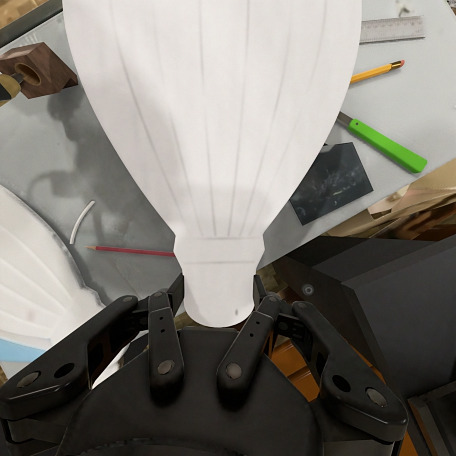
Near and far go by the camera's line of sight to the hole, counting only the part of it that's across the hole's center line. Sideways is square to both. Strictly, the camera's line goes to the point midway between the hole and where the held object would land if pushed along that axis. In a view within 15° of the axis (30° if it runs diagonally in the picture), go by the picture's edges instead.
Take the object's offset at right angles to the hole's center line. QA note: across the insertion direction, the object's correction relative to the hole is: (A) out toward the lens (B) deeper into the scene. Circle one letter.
A

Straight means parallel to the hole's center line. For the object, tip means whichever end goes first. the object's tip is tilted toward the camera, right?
yes

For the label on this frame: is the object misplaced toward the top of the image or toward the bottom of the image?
Top

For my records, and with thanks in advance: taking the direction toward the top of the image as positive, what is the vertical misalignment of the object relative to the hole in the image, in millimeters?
+2.4 mm
